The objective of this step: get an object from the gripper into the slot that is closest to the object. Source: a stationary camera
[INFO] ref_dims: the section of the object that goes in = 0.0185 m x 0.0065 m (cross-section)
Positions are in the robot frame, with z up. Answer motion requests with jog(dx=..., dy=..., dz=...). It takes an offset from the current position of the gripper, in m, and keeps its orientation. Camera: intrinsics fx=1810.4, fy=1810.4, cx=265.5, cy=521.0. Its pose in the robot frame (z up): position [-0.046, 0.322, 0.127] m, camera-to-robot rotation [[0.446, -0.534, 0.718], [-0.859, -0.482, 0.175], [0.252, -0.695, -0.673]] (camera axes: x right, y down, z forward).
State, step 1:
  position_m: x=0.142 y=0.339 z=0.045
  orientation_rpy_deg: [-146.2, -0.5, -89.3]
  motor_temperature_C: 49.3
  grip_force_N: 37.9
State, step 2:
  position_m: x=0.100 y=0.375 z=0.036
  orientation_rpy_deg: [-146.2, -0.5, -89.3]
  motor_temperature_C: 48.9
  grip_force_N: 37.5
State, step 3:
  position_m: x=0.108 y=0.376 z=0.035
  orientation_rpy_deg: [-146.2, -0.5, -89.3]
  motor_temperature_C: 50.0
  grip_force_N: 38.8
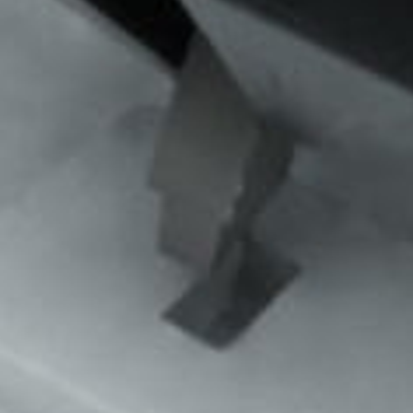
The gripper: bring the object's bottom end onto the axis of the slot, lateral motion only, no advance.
jog(dx=-0.004, dy=-0.005, dz=0.000)
